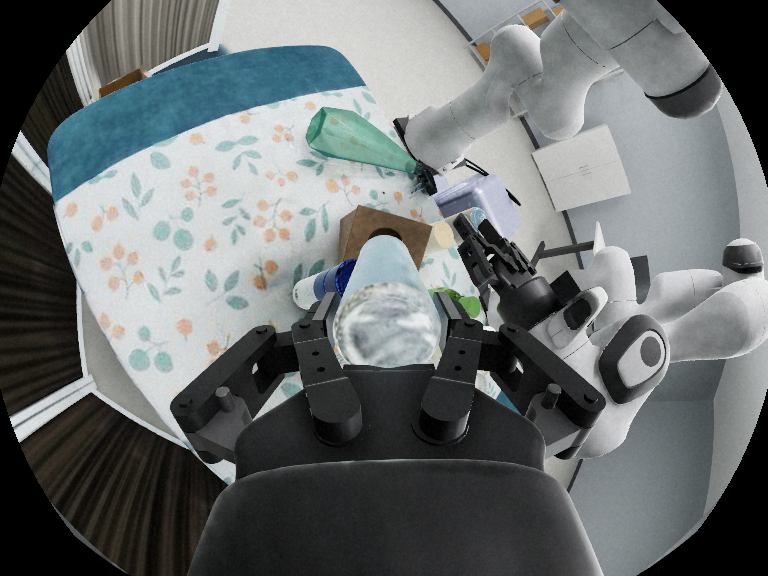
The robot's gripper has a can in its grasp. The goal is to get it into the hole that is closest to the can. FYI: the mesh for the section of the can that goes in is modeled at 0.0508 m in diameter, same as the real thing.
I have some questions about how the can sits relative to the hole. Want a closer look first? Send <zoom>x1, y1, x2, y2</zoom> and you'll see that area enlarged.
<zoom>260, 160, 460, 360</zoom>
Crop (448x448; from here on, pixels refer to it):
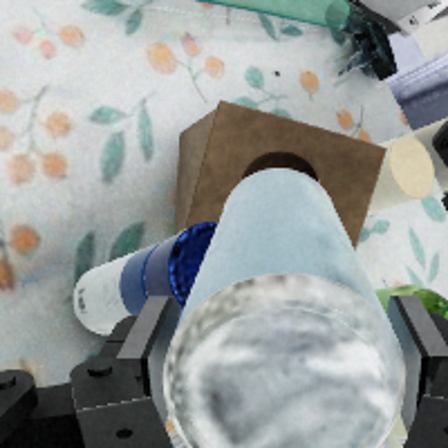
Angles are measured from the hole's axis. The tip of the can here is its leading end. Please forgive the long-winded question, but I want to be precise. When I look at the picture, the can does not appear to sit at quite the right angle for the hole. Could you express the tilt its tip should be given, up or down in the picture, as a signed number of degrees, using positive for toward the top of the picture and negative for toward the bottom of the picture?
-5.0°
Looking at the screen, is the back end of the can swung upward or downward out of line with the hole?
downward
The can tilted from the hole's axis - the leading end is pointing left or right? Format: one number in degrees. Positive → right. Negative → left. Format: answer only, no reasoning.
-0.6
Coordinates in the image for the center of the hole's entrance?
(279, 192)
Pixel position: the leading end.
(278, 224)
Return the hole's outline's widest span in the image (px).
83 px
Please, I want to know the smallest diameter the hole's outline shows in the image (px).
81 px
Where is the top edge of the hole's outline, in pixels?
(279, 151)
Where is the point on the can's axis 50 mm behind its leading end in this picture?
(280, 259)
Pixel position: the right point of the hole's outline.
(321, 192)
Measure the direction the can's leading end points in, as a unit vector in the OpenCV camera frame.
[-0.01, -0.35, 0.94]
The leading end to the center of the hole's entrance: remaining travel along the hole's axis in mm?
Hard to tell from nearly end-on: roughly 109 to 149 mm. A look from the side would help.
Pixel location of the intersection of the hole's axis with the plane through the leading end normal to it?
(280, 225)
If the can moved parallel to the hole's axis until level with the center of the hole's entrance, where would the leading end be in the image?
(278, 191)
